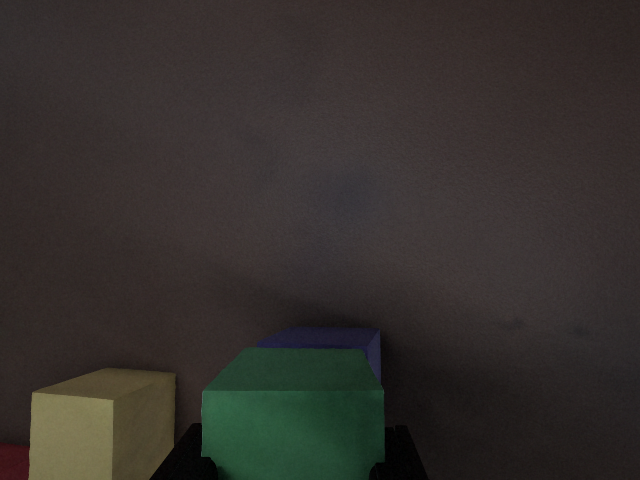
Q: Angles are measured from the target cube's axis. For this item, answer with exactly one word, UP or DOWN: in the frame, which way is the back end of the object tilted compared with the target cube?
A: DOWN
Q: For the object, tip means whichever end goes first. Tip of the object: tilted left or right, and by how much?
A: Left by 13°
